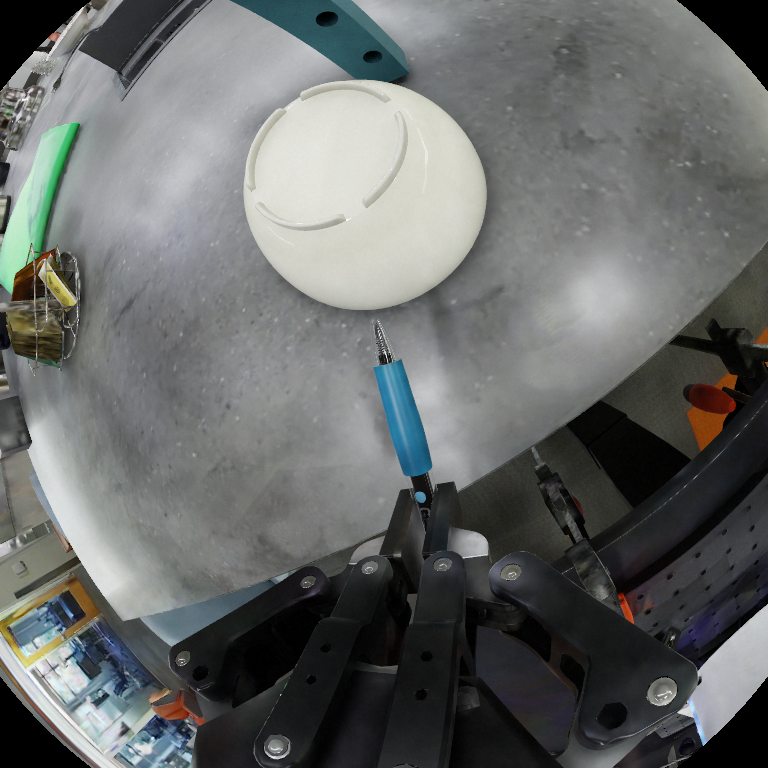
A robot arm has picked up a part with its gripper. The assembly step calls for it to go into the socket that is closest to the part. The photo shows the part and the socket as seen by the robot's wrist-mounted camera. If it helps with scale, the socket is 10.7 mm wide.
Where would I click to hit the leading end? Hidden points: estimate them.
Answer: (374, 320)
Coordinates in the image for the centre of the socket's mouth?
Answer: (327, 19)
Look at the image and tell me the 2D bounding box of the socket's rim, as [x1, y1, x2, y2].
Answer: [315, 11, 338, 26]
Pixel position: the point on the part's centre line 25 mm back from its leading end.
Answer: (395, 392)
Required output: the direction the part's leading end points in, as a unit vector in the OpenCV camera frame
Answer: [-0.28, -0.95, -0.16]
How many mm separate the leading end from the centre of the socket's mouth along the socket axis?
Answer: 153.9 mm
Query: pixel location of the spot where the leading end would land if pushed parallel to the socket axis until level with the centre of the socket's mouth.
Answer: (335, 18)
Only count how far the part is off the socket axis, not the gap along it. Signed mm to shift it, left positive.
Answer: 4.0 mm
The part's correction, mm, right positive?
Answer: -4.0 mm
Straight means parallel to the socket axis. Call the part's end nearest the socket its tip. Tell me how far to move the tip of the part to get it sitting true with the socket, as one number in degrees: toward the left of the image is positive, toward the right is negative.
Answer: -9°
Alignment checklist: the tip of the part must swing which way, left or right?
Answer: right
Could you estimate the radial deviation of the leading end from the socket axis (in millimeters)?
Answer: 4.0
